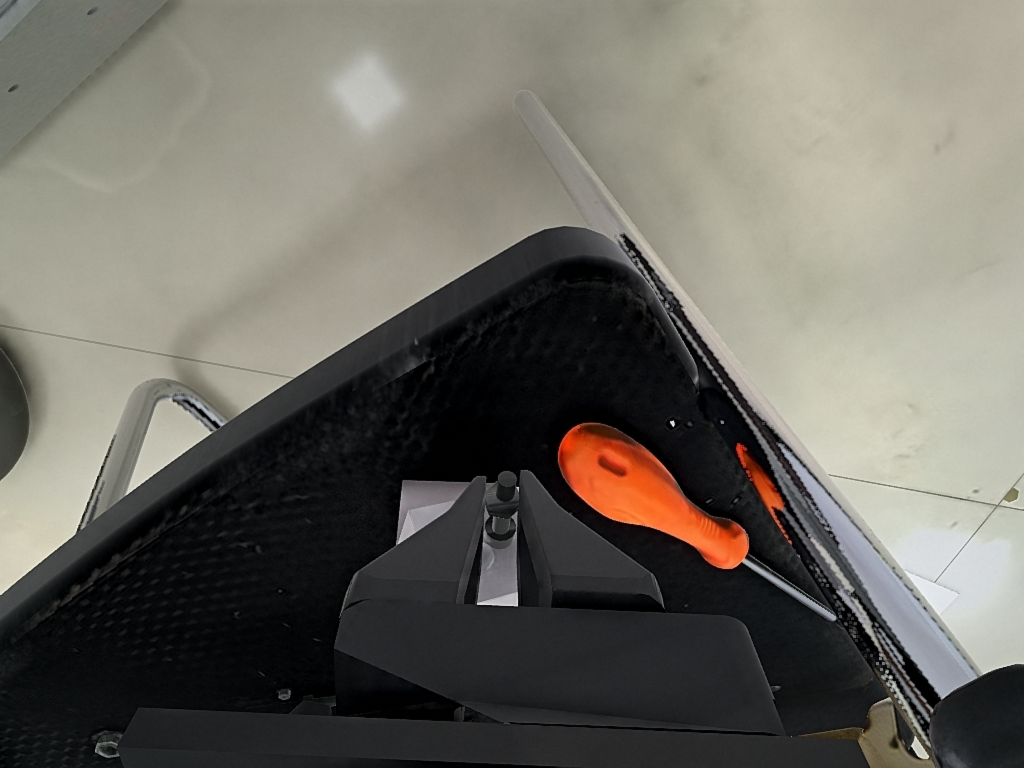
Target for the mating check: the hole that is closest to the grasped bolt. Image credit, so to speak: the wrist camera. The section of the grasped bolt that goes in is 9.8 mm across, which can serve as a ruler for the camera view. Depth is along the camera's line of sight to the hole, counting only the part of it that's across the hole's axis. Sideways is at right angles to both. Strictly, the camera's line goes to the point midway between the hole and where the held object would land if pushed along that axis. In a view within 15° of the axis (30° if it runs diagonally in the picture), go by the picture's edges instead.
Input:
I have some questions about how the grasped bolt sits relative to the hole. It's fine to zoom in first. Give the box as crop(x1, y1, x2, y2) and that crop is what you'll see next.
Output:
crop(430, 450, 560, 580)
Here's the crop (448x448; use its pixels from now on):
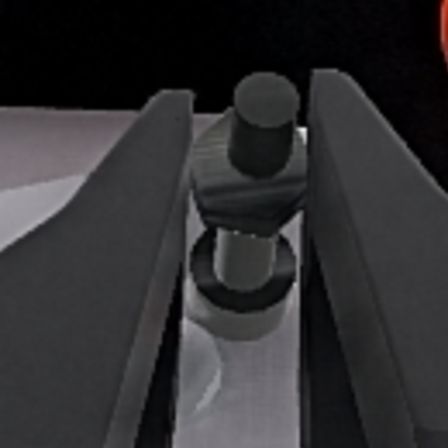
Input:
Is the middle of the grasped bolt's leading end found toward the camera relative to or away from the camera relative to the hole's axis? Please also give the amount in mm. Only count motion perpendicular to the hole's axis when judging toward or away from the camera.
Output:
away, 3.2 mm
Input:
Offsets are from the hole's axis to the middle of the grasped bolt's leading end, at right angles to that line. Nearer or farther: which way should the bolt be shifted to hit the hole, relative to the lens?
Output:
Nearer
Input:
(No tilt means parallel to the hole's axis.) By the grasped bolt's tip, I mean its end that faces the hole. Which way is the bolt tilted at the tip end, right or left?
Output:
Right
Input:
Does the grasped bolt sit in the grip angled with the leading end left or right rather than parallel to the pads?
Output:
left
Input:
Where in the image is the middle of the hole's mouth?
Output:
(169, 364)
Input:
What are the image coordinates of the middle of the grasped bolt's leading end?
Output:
(238, 297)
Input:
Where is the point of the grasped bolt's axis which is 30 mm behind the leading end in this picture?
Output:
(263, 117)
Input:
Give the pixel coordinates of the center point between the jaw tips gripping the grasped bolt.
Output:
(247, 140)
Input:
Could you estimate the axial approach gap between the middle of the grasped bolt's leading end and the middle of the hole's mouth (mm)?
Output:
12.0 mm
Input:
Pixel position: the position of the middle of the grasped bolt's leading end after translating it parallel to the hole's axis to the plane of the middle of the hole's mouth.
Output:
(207, 351)
